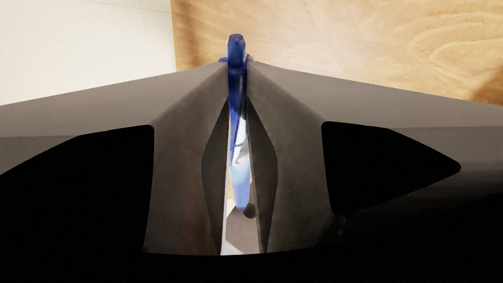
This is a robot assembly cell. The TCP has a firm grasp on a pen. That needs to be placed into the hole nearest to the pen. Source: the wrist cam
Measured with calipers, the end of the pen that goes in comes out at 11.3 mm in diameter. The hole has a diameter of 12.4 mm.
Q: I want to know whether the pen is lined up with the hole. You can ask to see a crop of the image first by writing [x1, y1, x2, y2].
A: [200, 170, 300, 270]
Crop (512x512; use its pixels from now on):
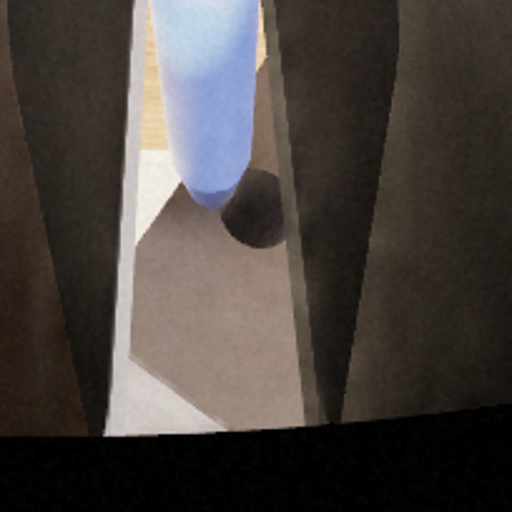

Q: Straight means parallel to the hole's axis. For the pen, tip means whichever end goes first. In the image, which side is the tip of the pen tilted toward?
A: Right

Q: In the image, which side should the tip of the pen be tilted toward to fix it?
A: Left
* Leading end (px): (212, 202)
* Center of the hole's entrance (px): (258, 208)
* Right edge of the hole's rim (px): (297, 212)
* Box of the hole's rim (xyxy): [218, 168, 296, 248]
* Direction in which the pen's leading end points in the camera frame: [-0.02, 0.58, 0.81]
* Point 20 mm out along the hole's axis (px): (297, 156)
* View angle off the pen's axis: 19 deg
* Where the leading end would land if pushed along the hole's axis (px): (211, 203)
